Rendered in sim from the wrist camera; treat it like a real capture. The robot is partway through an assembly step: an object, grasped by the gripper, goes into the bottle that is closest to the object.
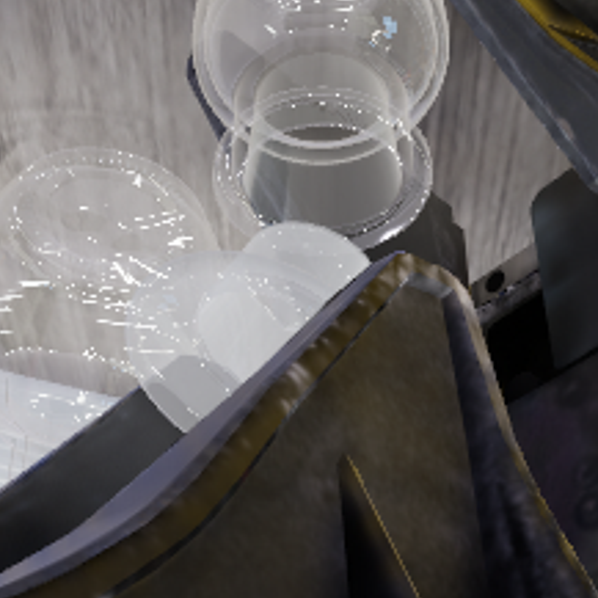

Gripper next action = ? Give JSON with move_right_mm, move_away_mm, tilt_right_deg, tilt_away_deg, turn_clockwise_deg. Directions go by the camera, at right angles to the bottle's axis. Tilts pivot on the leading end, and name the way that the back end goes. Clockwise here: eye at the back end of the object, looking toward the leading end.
{"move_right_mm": 1.8, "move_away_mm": -7.6, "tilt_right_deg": 20, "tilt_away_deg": 11, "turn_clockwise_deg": 0}

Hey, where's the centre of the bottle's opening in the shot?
(322, 186)

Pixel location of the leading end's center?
(311, 281)

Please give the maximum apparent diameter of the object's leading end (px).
147 px

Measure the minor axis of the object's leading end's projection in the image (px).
105 px

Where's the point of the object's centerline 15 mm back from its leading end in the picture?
(273, 346)

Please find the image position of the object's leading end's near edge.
(314, 223)

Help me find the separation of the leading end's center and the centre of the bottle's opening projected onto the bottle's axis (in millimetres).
12.3 mm

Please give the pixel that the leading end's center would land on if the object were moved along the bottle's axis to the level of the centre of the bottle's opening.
(310, 220)
